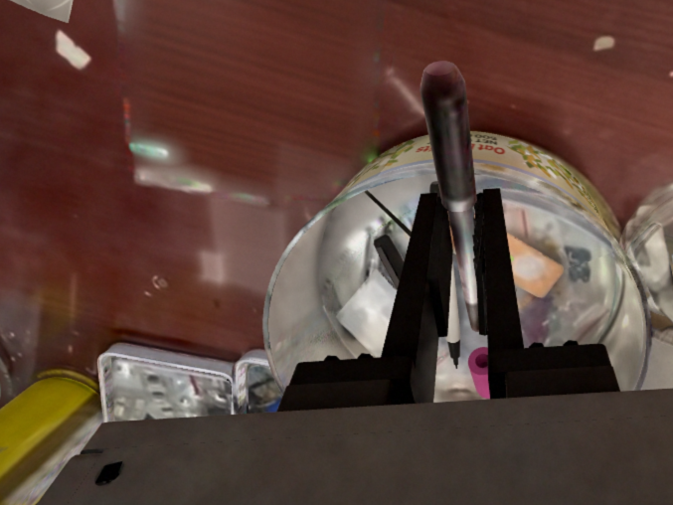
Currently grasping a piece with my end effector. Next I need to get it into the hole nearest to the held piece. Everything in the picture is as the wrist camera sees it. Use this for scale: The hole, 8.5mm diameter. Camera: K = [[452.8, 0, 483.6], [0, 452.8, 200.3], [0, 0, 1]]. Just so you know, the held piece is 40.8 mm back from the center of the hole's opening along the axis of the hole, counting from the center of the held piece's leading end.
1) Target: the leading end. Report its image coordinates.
(478, 326)
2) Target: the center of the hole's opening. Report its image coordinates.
(482, 360)
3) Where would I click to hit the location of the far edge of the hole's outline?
(480, 353)
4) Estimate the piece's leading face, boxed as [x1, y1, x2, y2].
[471, 319, 485, 332]
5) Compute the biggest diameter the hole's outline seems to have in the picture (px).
15 px
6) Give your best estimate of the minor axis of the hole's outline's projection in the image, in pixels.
14 px
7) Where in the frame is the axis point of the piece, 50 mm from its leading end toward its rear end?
(469, 265)
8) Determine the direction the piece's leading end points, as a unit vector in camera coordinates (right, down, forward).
[0.07, 0.71, 0.70]
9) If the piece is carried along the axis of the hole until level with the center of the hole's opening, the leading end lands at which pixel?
(487, 362)
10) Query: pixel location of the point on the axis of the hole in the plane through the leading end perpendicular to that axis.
(473, 324)
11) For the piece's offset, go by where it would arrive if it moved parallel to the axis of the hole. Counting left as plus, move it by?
2 mm
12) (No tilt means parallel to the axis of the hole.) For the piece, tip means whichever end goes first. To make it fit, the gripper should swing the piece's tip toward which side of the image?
Right
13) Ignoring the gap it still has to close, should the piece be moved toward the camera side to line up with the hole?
No
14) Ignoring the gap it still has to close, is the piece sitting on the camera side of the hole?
Yes
